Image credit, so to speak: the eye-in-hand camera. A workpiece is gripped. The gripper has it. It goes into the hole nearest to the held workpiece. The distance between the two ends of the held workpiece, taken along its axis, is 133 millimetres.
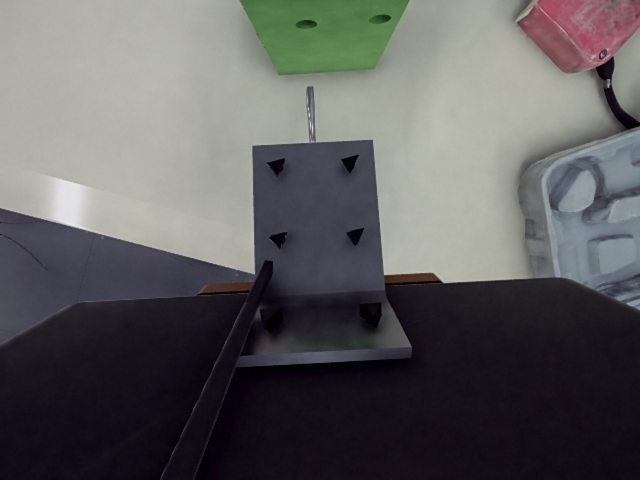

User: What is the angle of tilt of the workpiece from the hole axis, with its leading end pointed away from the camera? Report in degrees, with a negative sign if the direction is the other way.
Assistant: -2
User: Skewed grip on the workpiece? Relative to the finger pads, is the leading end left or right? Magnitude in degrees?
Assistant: 0°
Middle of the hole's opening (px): [306, 24]
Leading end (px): [309, 86]
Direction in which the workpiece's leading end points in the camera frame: [-0.05, -0.96, -0.28]
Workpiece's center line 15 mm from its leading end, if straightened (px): [311, 123]
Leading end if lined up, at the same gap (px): [309, 86]
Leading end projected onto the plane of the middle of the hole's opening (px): [306, 24]
